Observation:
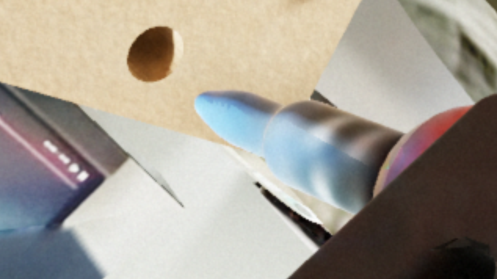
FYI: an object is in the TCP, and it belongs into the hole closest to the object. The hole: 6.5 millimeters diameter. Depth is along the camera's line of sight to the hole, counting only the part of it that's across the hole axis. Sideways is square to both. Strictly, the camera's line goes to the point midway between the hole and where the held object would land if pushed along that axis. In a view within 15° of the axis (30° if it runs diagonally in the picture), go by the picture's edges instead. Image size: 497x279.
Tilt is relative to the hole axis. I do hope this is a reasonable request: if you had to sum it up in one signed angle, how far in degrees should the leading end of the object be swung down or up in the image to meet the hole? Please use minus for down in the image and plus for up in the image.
+12°

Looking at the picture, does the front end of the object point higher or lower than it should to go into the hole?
lower

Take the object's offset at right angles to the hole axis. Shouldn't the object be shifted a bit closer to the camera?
Yes
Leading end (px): [200, 101]
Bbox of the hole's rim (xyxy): [127, 25, 183, 82]
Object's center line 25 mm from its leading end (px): [363, 167]
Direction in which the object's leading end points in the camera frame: [-0.70, -0.17, 0.70]
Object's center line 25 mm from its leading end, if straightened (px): [337, 220]
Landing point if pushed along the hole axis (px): [173, 78]
